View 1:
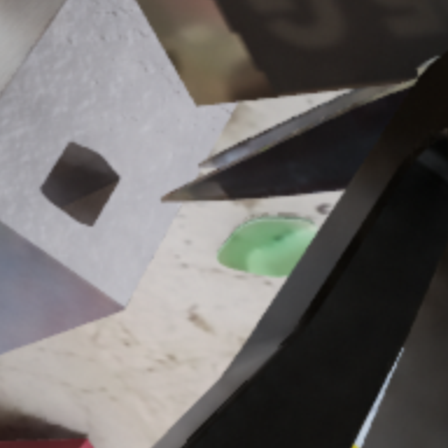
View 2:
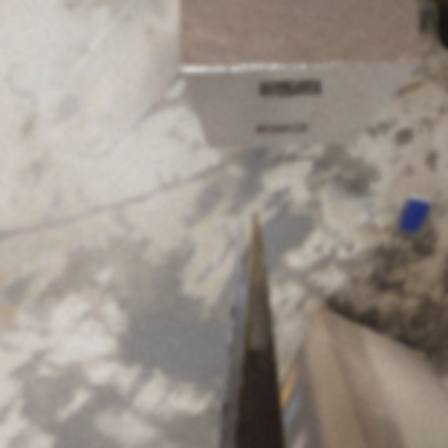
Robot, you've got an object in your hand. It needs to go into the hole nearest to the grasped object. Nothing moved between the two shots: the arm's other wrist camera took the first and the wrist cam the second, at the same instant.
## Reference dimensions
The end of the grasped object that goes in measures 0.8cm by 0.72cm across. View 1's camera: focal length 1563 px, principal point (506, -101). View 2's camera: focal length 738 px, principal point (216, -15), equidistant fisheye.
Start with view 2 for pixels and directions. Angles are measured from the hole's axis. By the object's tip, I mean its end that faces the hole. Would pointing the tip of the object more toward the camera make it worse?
No
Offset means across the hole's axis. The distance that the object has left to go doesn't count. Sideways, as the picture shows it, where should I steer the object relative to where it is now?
Further right
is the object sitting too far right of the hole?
no
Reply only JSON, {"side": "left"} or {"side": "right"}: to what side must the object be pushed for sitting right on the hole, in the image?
{"side": "right"}
